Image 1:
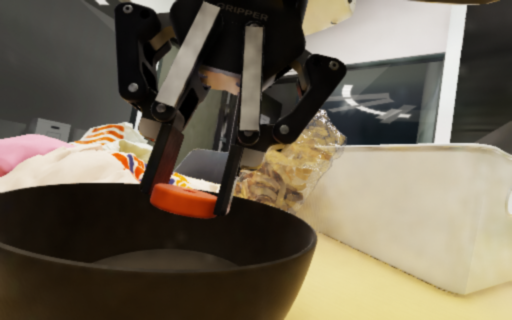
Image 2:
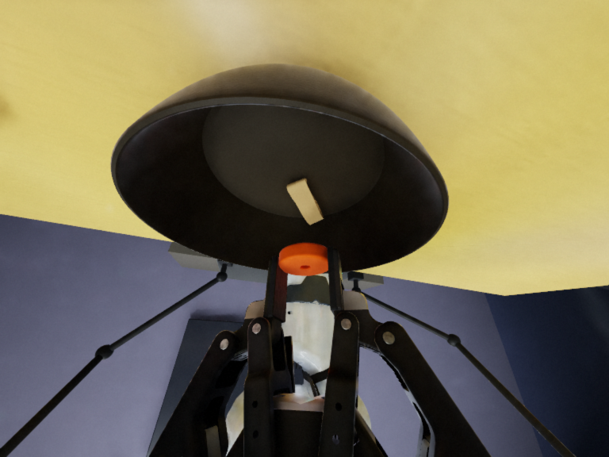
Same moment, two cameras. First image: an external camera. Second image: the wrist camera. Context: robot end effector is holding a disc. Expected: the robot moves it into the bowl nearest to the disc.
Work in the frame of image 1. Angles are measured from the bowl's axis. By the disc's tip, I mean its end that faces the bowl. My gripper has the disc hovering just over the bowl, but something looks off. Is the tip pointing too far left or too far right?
Too far left.
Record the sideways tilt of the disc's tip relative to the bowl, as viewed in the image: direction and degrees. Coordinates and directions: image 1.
Left, 7°
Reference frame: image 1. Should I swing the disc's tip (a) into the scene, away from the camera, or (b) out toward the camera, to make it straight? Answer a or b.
a
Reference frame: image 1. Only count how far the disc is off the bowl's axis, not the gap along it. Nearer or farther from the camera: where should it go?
farther
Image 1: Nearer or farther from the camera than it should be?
nearer
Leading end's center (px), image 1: (184, 209)
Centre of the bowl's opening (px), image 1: (182, 205)
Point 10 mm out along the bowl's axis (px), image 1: (185, 189)
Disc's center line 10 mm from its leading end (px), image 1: (189, 191)
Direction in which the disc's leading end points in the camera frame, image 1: [-0.26, 0.96, -0.11]
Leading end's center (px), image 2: (305, 253)
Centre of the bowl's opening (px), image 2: (286, 239)
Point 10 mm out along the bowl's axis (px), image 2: (284, 254)
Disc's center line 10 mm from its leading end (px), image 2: (305, 267)
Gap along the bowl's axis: 3 mm
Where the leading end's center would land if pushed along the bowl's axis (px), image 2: (305, 250)
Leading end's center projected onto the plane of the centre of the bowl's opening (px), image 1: (183, 213)
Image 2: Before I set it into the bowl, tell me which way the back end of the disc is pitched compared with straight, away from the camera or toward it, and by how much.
Toward the camera by 6°
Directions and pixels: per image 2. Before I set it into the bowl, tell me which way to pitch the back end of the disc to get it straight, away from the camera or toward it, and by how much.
Away from the camera by 6°
